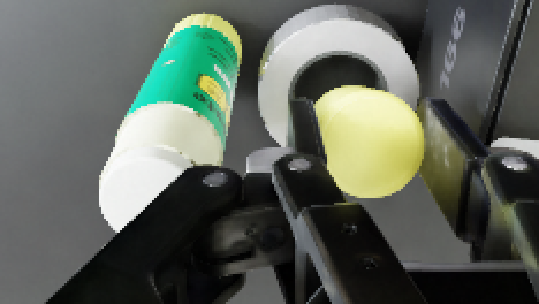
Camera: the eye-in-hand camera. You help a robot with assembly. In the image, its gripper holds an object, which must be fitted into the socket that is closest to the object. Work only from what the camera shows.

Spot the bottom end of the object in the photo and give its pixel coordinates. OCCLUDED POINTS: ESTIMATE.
[352, 132]

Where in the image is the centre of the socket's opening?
[338, 97]

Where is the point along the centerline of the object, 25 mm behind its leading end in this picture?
[367, 142]

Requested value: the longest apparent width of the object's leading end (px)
95 px

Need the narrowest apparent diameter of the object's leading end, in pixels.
93 px

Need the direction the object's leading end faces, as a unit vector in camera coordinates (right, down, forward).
[0.03, -0.04, 1.00]

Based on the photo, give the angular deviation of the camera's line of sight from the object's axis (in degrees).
12°

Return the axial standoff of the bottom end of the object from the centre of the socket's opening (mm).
30.2 mm

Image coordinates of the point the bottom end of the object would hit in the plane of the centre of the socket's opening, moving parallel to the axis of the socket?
[343, 95]

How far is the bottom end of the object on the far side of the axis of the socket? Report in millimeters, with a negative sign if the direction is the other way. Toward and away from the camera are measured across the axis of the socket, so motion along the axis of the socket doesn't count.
-0.3

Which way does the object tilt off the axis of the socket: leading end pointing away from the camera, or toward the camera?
Away

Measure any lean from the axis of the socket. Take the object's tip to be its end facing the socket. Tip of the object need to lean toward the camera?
Yes

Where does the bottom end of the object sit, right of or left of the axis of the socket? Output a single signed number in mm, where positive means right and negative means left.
2.0

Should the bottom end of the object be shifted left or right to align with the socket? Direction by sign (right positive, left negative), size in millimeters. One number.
-2.0
